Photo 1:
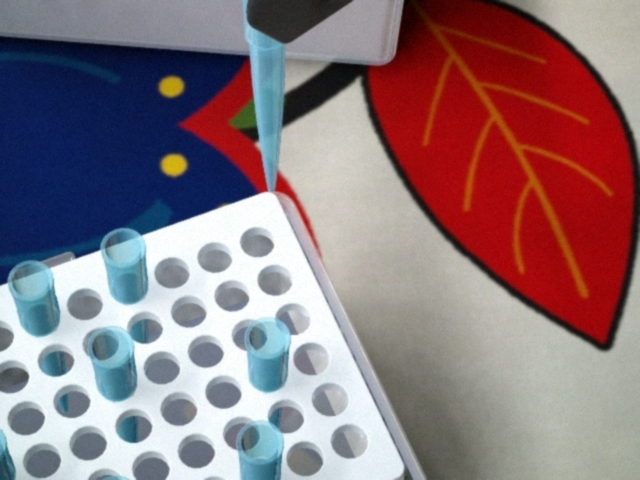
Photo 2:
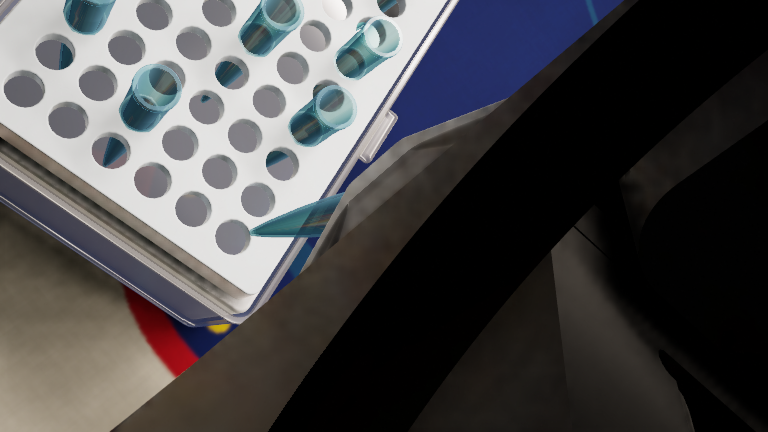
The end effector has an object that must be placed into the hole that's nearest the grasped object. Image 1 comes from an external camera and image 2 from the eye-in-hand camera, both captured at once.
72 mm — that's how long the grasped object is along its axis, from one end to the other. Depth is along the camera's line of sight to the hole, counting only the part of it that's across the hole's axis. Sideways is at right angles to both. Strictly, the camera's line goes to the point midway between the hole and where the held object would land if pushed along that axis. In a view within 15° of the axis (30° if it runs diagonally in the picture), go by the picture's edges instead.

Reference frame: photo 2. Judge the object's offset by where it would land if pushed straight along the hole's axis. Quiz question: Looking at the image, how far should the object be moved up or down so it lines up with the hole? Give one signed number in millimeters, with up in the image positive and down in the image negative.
+1.0 mm
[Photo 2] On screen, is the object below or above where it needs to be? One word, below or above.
below
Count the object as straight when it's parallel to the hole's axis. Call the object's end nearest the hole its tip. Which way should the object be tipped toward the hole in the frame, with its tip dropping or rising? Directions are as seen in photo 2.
dropping
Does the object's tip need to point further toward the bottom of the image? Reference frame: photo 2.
Yes
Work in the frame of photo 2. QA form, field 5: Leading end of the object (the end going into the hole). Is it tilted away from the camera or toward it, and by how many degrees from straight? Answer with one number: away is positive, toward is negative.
-2°
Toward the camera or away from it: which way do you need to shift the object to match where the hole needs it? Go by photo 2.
Away
